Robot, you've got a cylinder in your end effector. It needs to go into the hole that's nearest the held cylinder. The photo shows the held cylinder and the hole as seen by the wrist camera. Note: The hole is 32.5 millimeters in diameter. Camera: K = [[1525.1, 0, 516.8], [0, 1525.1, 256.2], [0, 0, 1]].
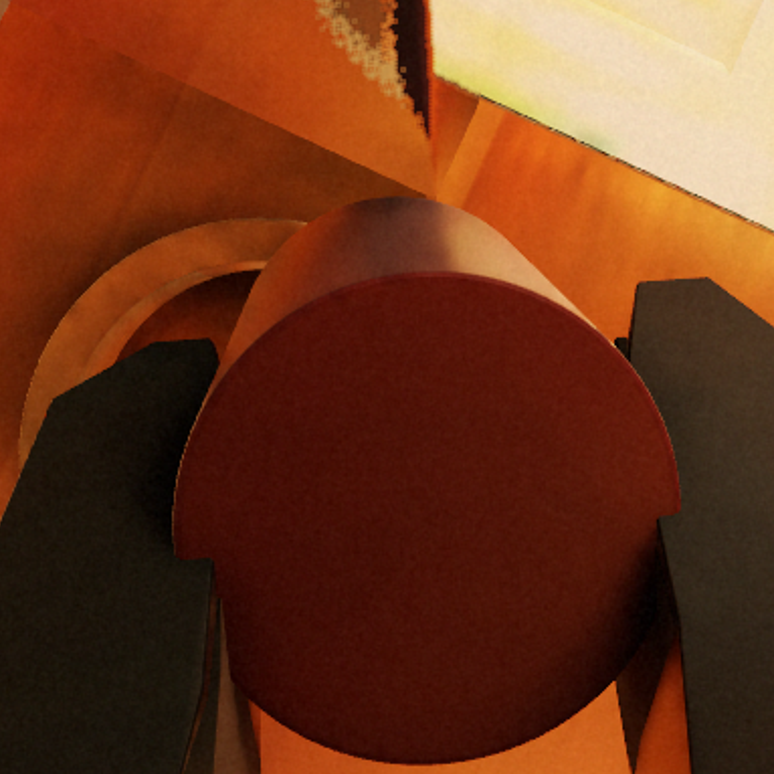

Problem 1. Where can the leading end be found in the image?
(397, 353)
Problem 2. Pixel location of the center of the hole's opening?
(256, 449)
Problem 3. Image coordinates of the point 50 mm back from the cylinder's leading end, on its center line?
(431, 521)
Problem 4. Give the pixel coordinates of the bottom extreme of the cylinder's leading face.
(396, 507)
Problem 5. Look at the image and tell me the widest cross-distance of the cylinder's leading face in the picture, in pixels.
317 px
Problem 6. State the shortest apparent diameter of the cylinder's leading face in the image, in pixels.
309 px
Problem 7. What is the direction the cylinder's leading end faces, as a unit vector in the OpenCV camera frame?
[-0.11, -0.12, 0.99]
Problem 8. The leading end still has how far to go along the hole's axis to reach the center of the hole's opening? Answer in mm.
Can't tell exactly from nearly end-on: about 0 to 13 mm. A side view would settle it.
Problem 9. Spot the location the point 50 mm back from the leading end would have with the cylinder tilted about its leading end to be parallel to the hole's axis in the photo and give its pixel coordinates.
(420, 368)
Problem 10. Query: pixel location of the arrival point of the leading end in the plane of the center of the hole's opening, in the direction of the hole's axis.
(396, 353)
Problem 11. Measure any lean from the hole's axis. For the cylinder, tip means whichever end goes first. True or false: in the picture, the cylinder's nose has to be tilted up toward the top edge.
False
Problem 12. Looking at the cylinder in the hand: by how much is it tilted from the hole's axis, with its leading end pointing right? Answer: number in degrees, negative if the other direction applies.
-0.7
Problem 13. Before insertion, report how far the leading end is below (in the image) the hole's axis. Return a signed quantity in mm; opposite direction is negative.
-8.4
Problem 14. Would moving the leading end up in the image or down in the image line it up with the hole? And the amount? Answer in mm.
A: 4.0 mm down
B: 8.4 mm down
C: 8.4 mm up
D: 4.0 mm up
B
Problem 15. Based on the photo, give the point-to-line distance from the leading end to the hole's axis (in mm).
14.7 mm
